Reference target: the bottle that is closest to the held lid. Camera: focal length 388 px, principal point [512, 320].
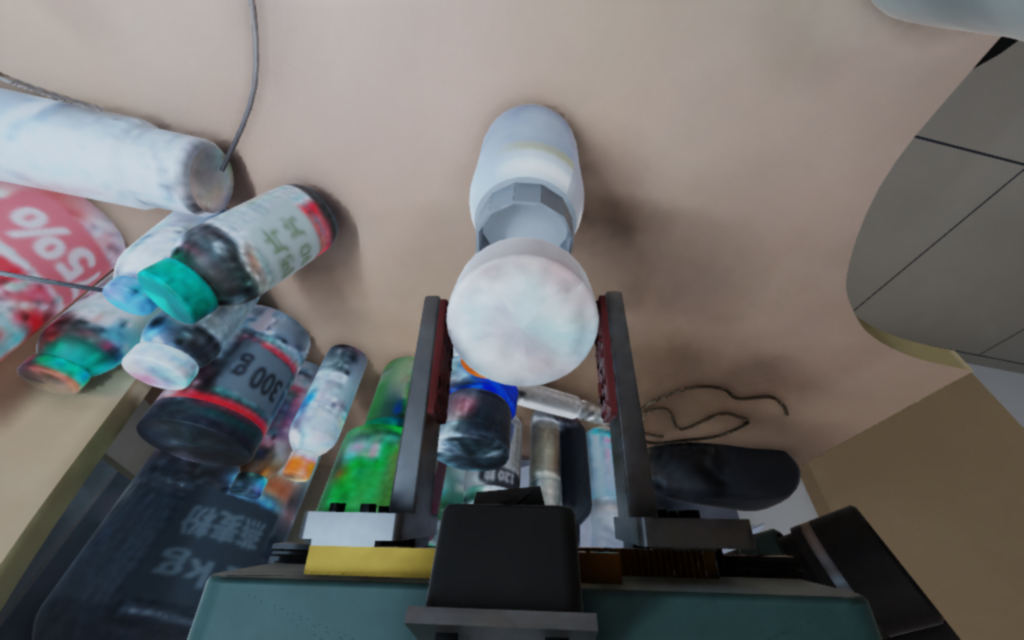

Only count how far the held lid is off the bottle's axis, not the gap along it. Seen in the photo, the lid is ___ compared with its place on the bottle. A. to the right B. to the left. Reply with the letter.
A

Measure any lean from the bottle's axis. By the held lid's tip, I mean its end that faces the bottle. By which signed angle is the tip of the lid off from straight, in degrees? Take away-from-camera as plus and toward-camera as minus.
+17°

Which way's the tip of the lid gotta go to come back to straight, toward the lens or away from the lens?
Toward

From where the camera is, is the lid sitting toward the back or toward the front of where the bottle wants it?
front

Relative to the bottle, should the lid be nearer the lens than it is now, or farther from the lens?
Farther

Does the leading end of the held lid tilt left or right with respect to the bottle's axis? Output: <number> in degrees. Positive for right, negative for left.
0

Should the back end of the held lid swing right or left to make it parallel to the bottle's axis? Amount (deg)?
0°

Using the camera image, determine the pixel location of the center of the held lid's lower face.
[523, 301]

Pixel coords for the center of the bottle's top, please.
[523, 245]

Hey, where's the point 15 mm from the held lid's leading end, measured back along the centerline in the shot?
[522, 321]

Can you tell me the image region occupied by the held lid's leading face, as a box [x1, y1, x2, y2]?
[456, 236, 590, 357]

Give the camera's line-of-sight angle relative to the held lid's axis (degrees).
27°

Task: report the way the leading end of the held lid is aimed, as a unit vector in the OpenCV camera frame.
[0.05, -0.49, 0.87]

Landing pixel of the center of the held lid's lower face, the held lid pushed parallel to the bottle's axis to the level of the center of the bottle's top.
[526, 240]

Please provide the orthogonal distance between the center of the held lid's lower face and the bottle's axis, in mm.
3.3 mm

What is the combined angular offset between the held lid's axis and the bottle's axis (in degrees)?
17°
